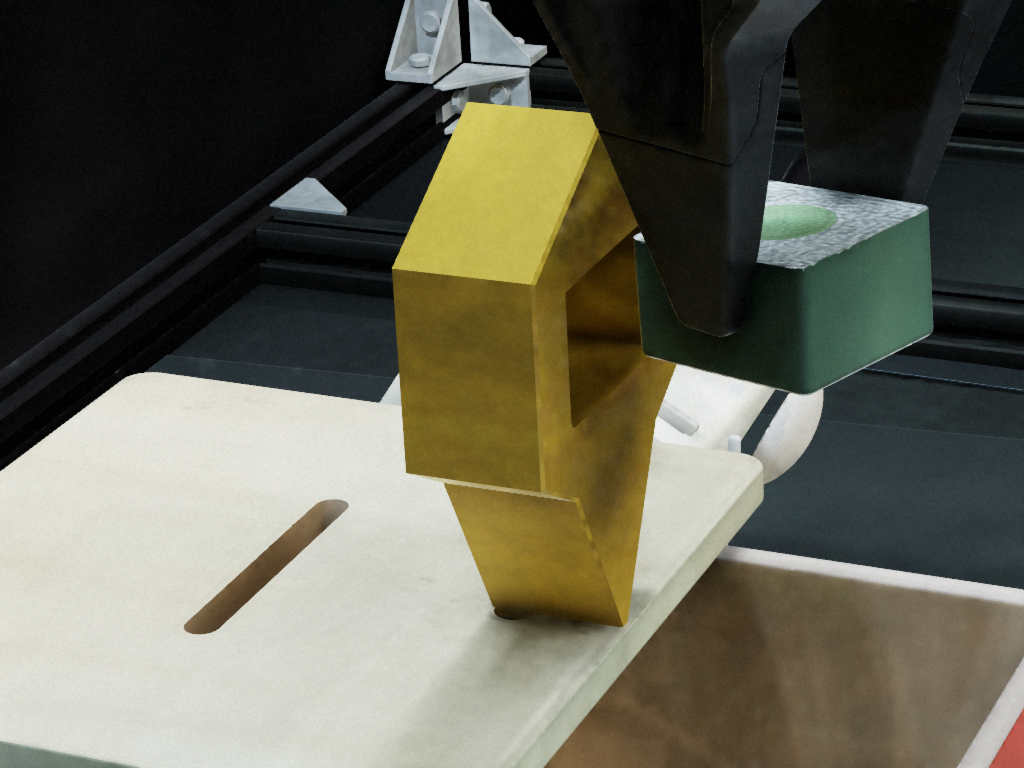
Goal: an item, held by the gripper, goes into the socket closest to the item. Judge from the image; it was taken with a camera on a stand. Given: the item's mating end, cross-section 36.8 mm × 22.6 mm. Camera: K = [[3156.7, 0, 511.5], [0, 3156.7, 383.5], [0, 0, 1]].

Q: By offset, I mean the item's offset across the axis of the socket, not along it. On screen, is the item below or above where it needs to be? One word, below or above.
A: above
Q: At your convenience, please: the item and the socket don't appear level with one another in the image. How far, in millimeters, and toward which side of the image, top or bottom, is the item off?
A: Toward the top, 10.9 mm
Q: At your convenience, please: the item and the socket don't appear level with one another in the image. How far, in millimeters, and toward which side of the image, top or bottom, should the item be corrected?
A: Toward the bottom, 10.9 mm
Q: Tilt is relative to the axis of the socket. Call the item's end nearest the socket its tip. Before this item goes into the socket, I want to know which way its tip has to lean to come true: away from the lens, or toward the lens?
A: Toward the lens
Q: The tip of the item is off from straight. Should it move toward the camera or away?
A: toward
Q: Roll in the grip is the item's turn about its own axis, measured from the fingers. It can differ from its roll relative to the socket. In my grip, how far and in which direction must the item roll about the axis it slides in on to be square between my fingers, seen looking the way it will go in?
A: 6° clockwise
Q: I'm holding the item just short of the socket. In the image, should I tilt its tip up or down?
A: Down
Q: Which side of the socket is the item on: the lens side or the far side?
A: the lens side
